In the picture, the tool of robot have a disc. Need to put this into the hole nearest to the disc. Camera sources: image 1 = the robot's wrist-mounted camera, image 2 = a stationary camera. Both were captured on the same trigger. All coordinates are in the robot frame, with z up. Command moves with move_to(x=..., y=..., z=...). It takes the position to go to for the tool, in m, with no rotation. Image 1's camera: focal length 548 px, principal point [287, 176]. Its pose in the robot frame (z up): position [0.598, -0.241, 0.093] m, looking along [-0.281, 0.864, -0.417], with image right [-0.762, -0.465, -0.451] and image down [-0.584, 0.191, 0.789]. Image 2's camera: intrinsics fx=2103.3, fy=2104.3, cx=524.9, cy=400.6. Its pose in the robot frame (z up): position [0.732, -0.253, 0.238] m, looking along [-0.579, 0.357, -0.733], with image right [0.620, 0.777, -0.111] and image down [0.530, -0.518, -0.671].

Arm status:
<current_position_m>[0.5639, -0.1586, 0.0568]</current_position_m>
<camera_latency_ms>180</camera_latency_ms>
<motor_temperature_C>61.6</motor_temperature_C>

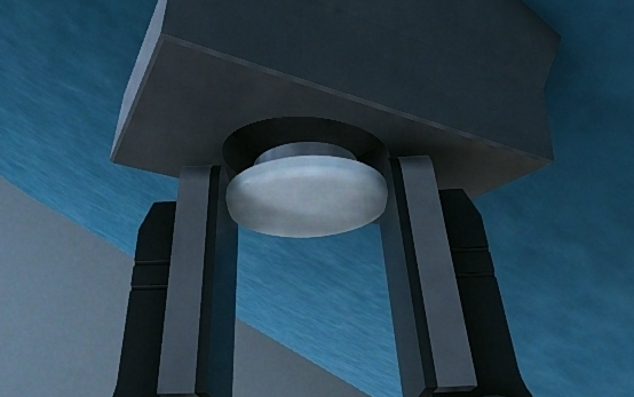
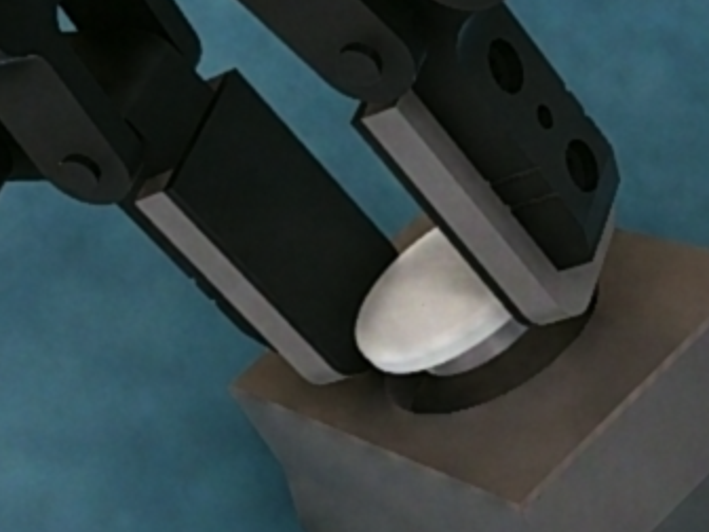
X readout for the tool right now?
0.5639 m

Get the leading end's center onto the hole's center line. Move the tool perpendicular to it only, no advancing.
move_to(x=0.5640, y=-0.1586, z=0.0568)

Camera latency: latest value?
180 ms
